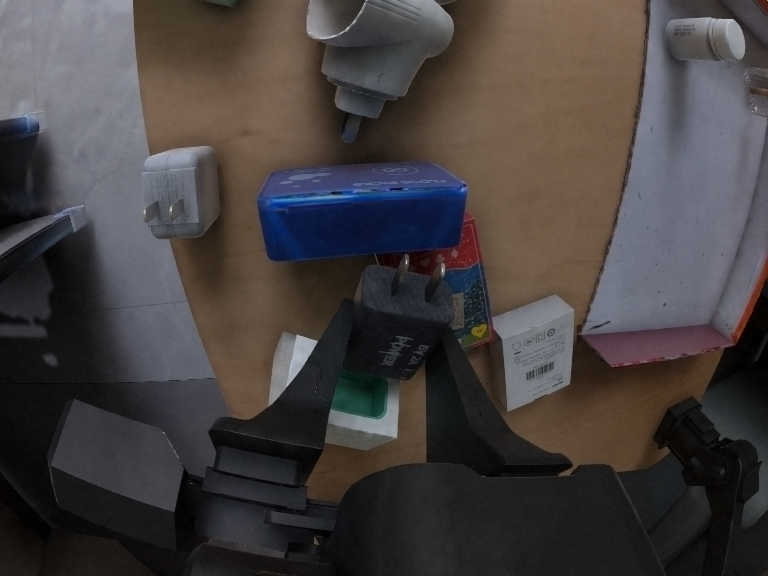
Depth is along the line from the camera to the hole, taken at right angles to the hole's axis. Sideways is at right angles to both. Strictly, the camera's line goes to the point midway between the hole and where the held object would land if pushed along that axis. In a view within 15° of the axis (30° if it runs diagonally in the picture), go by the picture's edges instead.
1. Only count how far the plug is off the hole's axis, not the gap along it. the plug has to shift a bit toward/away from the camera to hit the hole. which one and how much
toward, 8 mm

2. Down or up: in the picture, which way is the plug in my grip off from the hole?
up

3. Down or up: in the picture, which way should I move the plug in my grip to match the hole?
down

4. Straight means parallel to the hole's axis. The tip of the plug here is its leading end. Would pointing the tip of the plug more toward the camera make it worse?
No

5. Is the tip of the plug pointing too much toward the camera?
No

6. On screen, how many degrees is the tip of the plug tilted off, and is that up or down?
12°, down
